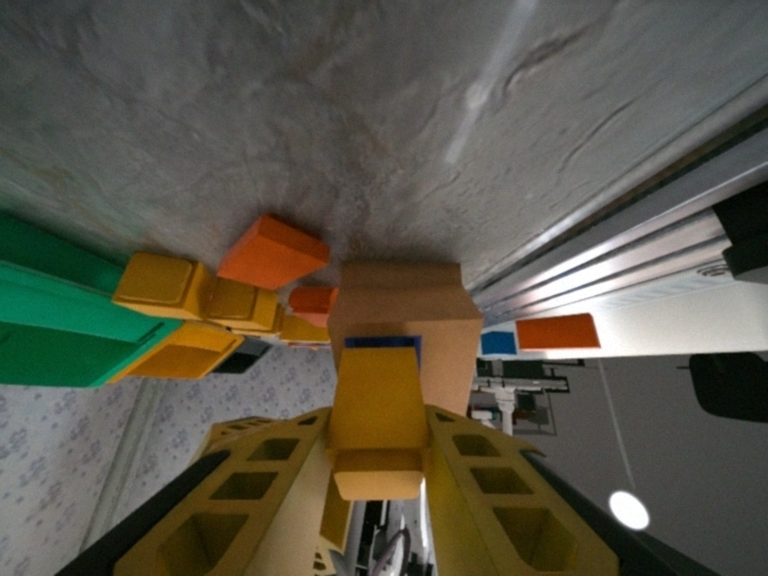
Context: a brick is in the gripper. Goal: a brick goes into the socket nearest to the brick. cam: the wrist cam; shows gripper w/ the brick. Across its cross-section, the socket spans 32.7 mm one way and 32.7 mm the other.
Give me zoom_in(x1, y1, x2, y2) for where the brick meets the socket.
zoom_in(280, 300, 520, 540)
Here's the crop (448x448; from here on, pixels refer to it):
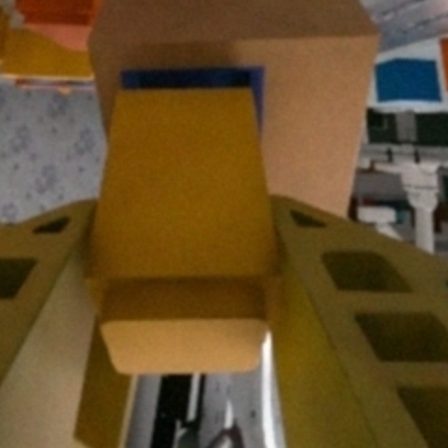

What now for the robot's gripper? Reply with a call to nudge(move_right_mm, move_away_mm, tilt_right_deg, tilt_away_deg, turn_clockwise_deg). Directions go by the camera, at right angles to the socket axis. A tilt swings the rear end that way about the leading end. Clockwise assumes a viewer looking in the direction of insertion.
nudge(2.3, 0.1, -1, -6, -2)

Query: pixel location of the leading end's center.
(186, 131)

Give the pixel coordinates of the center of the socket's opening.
(195, 120)

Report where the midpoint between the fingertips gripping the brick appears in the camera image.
(185, 216)

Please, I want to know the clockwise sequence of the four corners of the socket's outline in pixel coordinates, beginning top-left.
(125, 74), (258, 70), (256, 161), (140, 164)

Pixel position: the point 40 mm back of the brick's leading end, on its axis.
(185, 325)

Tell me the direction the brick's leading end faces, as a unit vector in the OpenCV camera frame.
[-0.01, -0.55, 0.83]

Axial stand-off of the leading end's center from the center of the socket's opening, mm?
3.8 mm

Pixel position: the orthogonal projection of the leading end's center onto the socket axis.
(195, 132)

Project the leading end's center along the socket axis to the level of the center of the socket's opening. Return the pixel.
(186, 120)

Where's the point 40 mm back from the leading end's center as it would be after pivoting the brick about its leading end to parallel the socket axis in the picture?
(179, 314)
